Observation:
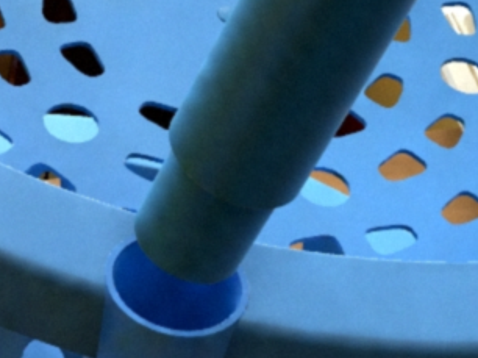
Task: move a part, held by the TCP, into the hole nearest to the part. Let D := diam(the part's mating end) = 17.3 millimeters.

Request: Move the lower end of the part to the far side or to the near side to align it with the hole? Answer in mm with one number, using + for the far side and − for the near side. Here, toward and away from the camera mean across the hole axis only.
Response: 0

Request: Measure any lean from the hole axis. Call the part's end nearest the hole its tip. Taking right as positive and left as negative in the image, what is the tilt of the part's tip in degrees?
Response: -12°

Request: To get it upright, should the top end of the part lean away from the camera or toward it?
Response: toward
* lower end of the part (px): (185, 243)
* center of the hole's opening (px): (177, 281)
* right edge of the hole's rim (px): (239, 298)
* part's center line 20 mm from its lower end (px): (240, 149)

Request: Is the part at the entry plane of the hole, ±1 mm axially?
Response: no
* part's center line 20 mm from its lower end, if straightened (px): (211, 147)
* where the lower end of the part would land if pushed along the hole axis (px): (175, 279)
